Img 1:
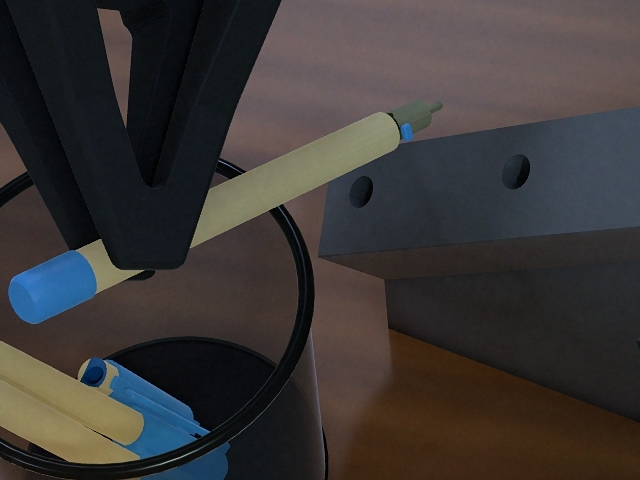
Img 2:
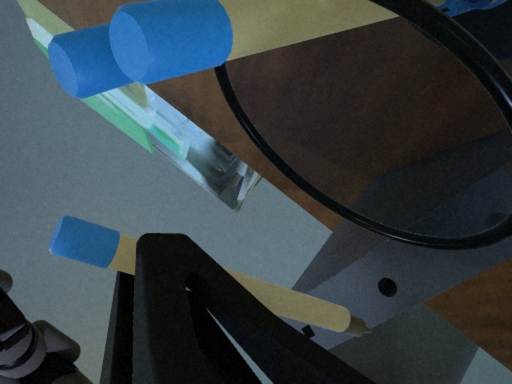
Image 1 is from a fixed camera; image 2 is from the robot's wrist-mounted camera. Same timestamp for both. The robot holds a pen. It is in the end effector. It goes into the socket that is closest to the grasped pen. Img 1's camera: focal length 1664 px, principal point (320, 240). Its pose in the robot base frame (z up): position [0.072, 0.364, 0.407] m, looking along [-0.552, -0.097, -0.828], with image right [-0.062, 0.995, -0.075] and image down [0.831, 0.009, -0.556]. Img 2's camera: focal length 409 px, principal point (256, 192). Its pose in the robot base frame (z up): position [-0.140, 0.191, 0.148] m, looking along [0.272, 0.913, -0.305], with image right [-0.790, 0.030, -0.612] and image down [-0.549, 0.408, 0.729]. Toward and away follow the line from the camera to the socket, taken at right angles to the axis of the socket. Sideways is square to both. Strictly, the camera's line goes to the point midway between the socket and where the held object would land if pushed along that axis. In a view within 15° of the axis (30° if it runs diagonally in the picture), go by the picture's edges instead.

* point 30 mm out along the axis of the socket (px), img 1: (428, 134)
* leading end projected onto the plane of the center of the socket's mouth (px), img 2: (396, 304)
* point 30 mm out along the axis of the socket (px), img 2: (358, 314)
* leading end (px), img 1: (441, 103)
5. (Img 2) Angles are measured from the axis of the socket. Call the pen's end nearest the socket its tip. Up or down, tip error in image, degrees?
Down 34°
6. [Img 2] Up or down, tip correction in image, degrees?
Up 34°
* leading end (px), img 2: (370, 331)
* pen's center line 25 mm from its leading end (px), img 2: (324, 317)
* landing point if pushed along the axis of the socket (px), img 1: (522, 140)
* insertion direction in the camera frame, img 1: [0.72, 0.25, 0.64]
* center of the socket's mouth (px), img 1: (515, 171)
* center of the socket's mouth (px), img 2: (387, 287)
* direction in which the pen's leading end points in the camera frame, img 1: [0.70, -0.36, 0.62]
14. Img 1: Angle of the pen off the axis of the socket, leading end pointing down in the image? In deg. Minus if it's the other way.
-33
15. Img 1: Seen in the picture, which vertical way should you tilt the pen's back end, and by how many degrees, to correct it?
Up, 33°
